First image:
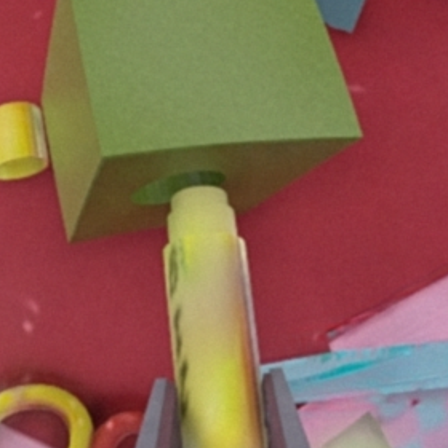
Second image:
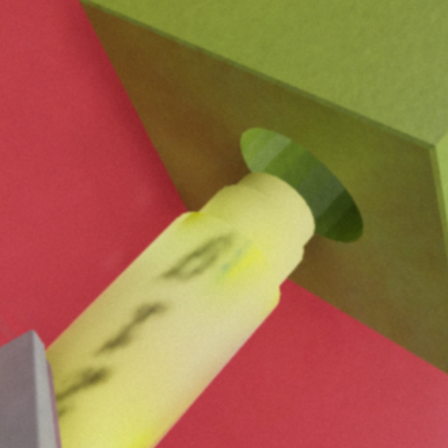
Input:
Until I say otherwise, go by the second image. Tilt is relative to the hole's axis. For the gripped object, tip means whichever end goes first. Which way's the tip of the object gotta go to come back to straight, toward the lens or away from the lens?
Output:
Toward

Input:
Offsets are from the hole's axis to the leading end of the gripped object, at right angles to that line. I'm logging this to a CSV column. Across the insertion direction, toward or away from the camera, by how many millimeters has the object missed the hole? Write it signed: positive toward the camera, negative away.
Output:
-10

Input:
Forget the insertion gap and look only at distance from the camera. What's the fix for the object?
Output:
Move it toward the camera.

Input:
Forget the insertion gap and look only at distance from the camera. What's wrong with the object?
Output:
Too far from the camera.
